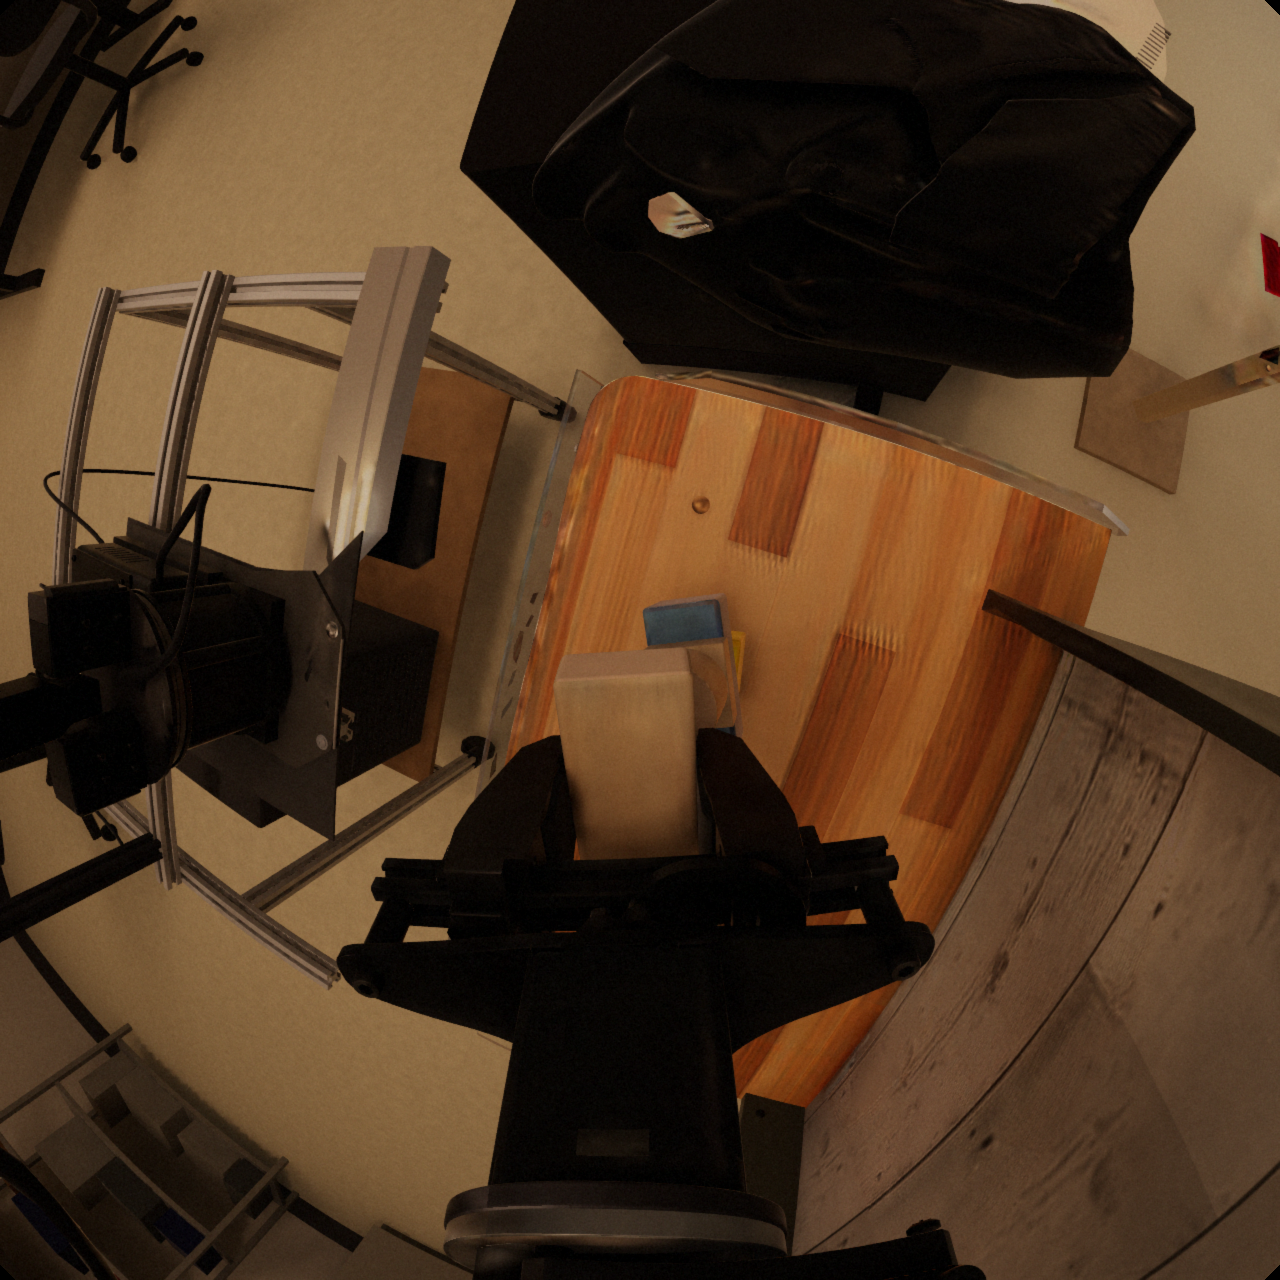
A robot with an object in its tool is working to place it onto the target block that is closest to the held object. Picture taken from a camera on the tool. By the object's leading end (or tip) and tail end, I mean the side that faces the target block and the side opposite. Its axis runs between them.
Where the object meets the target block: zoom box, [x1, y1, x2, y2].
[470, 650, 820, 1000]
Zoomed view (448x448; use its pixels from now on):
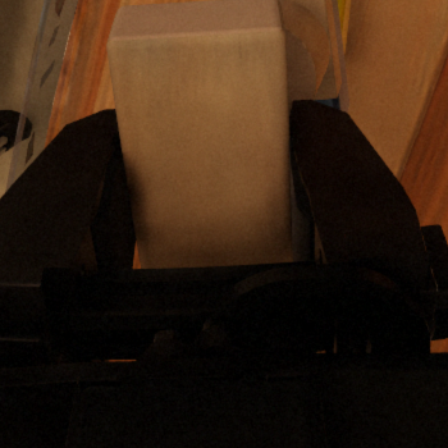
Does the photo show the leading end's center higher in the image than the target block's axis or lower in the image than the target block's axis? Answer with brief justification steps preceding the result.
Leading end at (210, 145), target block at (255, 78)
Gap along the axis ≈ 40.4 mm
Pushed straight on, it lands at (252, 88)
Its miss has a component of 10.4 px down in the image
Scale that way ≈ 4.01 px/mm
Offset = 10.4 / 4.01 = 2.6 mm
So: lower
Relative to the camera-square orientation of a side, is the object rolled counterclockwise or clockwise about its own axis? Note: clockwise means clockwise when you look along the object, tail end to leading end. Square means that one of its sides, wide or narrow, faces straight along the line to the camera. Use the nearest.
counterclockwise
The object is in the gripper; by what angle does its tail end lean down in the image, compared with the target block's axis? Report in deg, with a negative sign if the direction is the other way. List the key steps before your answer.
Leading end at (210, 145)
10 mm back along its center line: (209, 175)
If it were straight, that would be at (196, 164)
The difference has a component of 11.1 px down in the image
At about 5.08 px/mm, that's 11.1 / 5.08 = 2.2 mm
Its tail end leans asin(2.2 / 10) = 13° that way, so its leading end points up in the image
So: +13
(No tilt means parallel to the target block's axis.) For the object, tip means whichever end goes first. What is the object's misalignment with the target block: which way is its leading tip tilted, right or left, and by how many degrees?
Left, 14 degrees
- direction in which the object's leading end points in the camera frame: [0.00, -0.37, 0.93]
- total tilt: 19 deg
